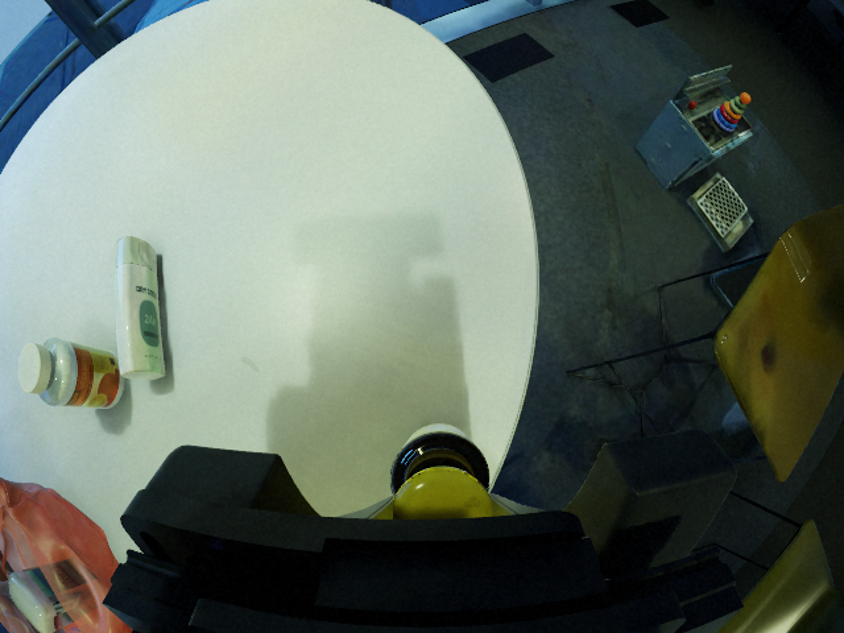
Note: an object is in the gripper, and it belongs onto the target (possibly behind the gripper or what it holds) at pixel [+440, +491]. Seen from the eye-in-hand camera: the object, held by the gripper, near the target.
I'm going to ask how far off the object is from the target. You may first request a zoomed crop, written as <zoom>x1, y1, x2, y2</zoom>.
<zoom>370, 420, 520, 570</zoom>
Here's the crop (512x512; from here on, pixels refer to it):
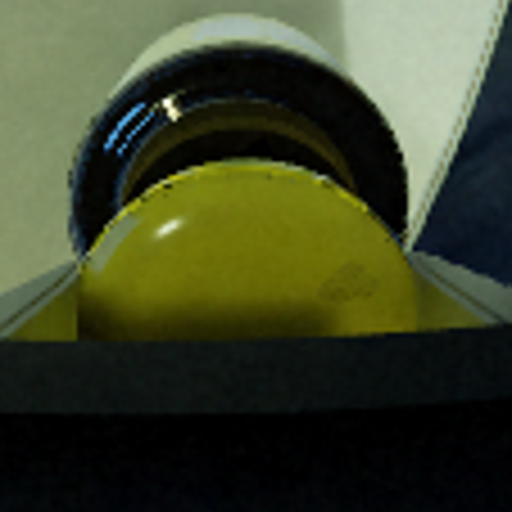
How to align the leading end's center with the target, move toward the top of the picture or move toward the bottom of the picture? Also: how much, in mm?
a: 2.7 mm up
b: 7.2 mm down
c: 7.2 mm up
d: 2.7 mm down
c
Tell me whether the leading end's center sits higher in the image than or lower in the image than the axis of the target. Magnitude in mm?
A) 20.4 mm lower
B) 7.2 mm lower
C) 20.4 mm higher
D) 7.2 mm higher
B
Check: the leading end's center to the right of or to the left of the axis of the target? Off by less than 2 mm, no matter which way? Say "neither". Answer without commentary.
neither
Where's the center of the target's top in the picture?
(240,246)
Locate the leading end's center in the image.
(245,316)
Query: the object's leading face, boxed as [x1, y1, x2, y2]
[81, 159, 410, 465]
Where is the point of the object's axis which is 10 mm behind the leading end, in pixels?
(246,334)
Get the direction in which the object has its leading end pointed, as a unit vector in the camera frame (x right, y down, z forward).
[0.04, 0.28, 0.96]
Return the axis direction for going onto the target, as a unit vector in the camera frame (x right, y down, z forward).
[0.04, 0.22, 0.98]
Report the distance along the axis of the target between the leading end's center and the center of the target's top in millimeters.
Hard to tell from nearly end-on: roughly 0 to 13 mm. A look from the side would help.
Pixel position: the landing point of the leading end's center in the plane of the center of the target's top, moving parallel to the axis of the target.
(245,299)
